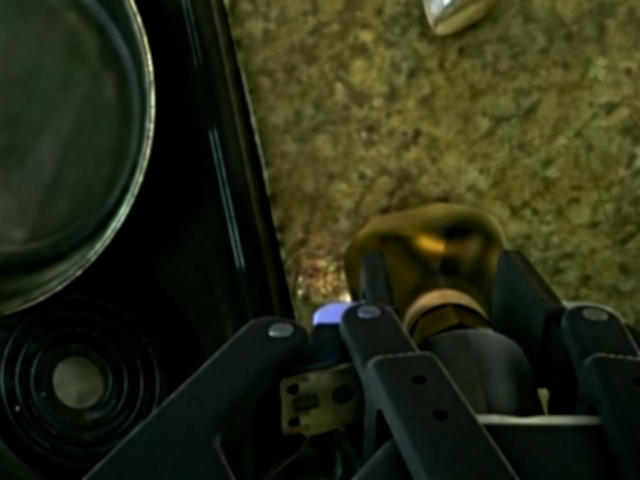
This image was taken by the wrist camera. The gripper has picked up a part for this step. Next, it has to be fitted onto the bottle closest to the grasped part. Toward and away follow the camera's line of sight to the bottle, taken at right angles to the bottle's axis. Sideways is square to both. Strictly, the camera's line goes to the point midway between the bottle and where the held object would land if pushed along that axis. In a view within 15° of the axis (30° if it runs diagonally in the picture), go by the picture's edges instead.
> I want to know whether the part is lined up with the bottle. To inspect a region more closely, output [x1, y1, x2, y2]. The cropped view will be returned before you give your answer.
[390, 220, 610, 440]
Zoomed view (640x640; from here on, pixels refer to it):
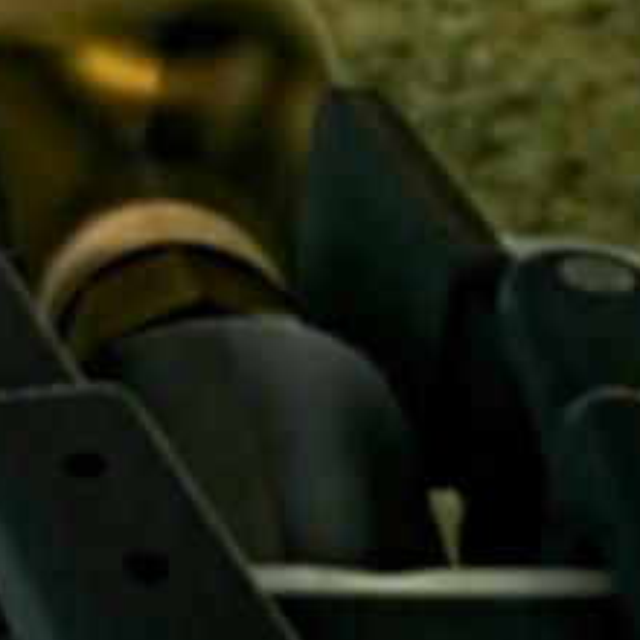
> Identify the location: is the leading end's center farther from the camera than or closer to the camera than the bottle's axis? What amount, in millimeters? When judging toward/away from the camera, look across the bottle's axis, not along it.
closer, 4 mm
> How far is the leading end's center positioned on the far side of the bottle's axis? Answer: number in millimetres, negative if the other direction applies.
-4
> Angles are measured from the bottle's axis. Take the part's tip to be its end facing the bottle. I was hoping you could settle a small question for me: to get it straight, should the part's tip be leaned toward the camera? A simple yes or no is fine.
No
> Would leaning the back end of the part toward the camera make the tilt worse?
No
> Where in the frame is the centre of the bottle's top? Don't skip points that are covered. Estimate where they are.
[207, 440]
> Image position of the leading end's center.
[206, 435]
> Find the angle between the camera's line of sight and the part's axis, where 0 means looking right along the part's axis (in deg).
52.6°
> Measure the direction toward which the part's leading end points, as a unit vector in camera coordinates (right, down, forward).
[0.01, -0.63, 0.77]
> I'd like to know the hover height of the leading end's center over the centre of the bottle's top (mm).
11 mm
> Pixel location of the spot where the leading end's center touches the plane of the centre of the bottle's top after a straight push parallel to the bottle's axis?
[192, 400]
